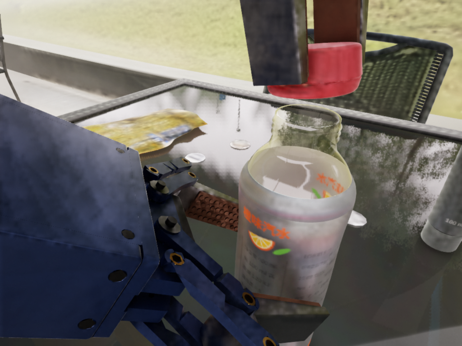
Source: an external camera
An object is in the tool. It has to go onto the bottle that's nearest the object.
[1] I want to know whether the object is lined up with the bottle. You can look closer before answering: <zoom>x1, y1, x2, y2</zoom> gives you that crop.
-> <zoom>240, 10, 400, 170</zoom>
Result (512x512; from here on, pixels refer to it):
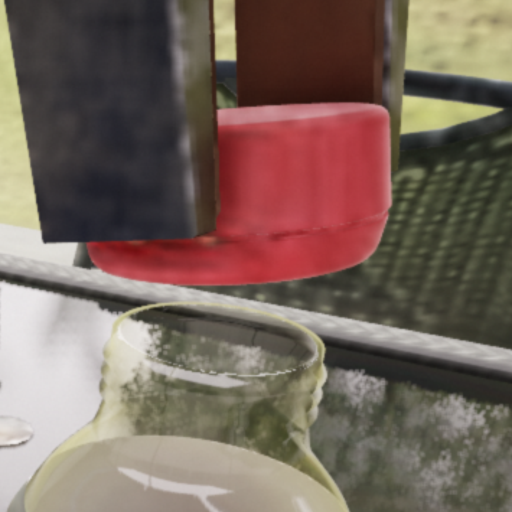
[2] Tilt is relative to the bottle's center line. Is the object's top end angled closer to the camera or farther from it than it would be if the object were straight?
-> It's angled farther from the camera.
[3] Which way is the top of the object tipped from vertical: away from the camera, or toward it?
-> away
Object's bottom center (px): (228, 257)
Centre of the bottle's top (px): (216, 335)
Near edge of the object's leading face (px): (221, 288)
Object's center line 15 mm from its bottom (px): (232, 139)
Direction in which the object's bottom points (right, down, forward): [0.08, 0.90, 0.43]
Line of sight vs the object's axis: 79 degrees
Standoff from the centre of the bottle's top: 11.0 mm
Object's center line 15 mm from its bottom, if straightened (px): (248, 140)
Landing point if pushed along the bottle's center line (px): (214, 335)
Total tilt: 9 degrees
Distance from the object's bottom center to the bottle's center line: 0.3 mm
